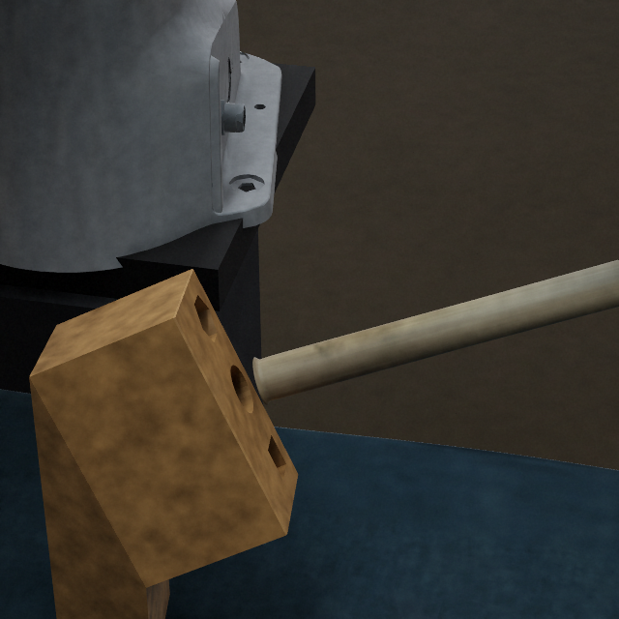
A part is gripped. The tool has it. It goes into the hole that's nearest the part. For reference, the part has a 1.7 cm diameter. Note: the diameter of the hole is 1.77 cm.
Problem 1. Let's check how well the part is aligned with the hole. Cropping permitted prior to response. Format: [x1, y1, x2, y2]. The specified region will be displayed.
[150, 240, 440, 530]
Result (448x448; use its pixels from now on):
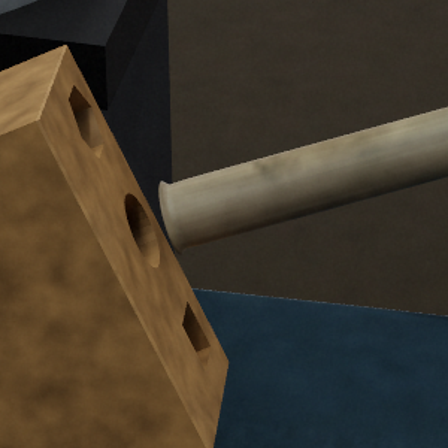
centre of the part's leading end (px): [171, 218]
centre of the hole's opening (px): [142, 230]
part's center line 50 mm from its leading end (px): [386, 160]
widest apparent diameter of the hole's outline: 79 px
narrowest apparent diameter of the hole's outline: 21 px
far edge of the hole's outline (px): [152, 226]
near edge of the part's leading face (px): [163, 221]
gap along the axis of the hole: 7.1 mm
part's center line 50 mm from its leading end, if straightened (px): [377, 136]
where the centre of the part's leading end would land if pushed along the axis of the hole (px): [142, 229]
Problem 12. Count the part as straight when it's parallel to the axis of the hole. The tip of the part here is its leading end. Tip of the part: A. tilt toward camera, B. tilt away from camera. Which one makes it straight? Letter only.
B
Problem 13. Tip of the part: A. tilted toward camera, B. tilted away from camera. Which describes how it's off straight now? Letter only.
A
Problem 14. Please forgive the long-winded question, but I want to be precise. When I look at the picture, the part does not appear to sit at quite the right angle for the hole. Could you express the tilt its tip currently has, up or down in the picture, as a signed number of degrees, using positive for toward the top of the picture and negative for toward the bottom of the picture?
+6°
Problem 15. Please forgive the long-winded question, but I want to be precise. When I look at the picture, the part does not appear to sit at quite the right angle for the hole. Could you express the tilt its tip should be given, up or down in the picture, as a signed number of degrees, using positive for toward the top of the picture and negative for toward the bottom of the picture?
-6°
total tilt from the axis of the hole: 7 deg
